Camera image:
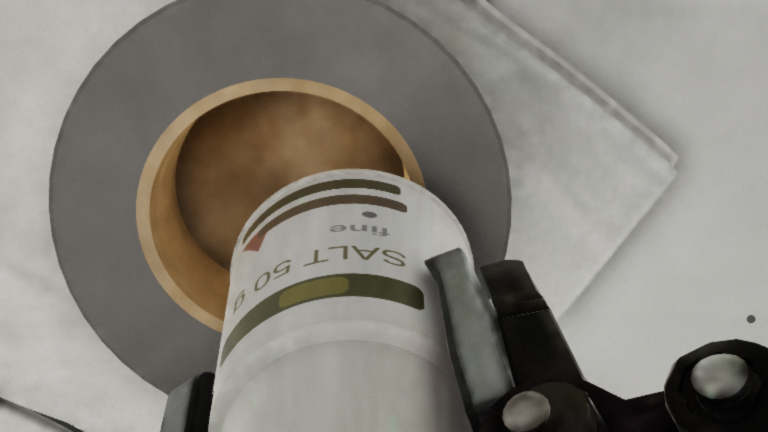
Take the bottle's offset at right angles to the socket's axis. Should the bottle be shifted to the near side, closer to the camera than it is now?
Yes
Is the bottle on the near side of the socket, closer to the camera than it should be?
No
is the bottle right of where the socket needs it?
yes
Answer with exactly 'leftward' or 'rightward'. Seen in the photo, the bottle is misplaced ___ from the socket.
rightward
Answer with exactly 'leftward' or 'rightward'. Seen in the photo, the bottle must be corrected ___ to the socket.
leftward
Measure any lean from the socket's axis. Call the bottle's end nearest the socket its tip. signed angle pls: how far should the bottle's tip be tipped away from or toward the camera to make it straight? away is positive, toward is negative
+9°
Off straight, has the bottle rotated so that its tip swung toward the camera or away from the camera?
Toward the camera
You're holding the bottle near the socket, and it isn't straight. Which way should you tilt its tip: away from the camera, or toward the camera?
away
